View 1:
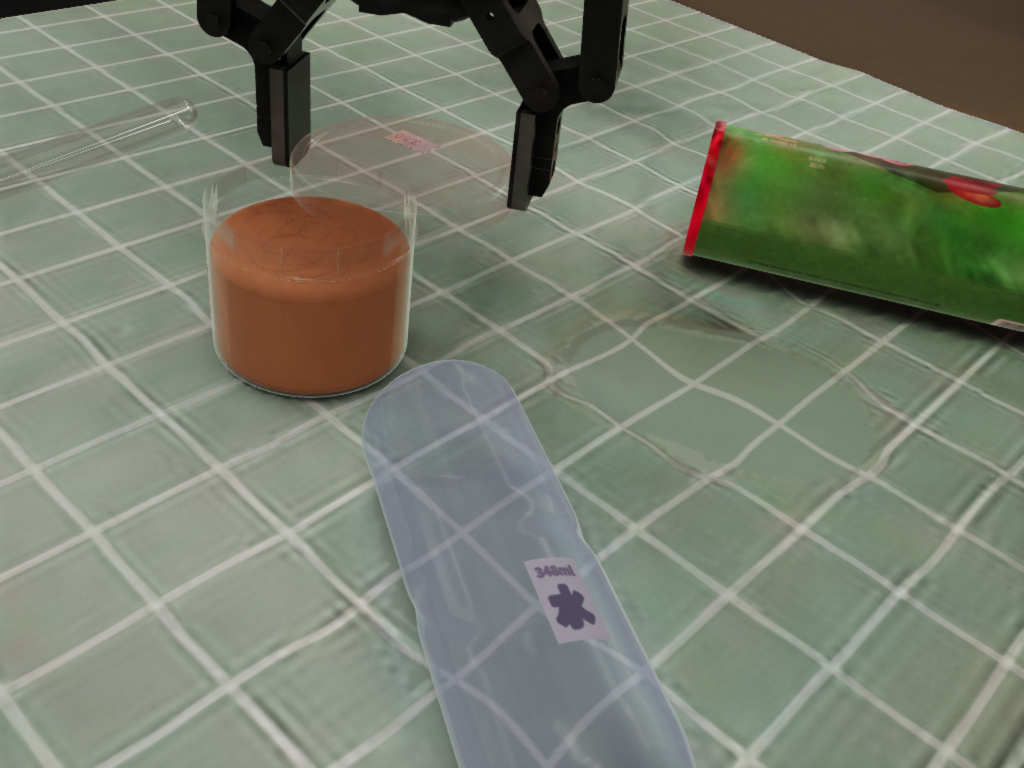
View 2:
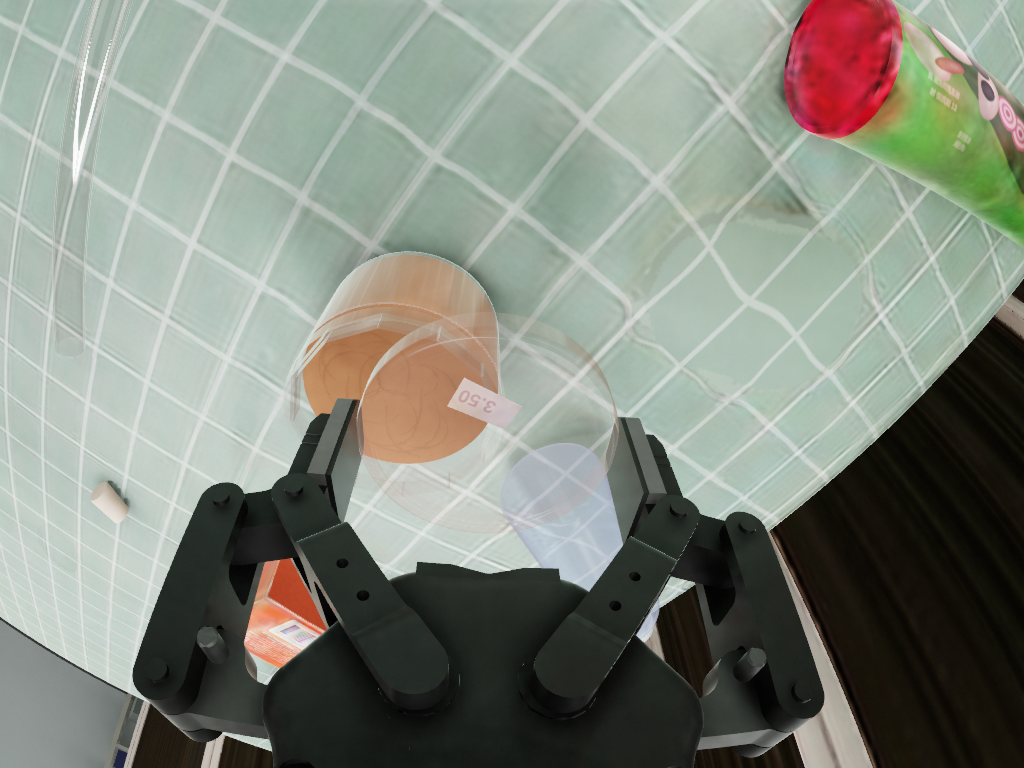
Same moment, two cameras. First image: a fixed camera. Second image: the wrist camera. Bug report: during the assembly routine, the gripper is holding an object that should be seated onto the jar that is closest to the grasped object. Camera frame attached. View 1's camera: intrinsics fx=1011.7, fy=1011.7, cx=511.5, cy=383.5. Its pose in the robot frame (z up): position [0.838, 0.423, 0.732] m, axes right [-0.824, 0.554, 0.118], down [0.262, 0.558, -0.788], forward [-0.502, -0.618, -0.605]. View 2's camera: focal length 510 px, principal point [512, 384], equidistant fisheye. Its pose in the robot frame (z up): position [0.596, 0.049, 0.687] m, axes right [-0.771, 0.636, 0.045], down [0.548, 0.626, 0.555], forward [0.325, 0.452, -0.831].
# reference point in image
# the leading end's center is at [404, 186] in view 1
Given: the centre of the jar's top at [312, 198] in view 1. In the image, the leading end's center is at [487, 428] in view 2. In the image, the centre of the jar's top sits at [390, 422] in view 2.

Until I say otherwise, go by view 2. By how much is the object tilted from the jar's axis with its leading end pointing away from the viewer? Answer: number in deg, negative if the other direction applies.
0.3

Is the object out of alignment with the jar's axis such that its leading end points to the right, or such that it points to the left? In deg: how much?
1.0° right

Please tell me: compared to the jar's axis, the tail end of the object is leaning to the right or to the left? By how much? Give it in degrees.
1.0° left

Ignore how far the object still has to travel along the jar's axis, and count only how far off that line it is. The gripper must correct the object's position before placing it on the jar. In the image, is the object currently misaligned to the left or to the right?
To the right

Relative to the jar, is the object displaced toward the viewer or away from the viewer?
Toward the viewer

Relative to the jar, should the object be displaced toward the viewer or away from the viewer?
Away from the viewer
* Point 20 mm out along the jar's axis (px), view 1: [312, 149]
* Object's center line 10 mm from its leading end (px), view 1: [405, 161]
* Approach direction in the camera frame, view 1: [-0.12, 0.79, 0.60]
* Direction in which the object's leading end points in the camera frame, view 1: [-0.10, 0.79, 0.60]
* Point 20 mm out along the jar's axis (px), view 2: [382, 460]
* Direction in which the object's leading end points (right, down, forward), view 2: [-0.03, -0.55, 0.84]
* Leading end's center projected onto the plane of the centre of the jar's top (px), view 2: [487, 411]
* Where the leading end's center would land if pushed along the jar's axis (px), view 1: [403, 208]
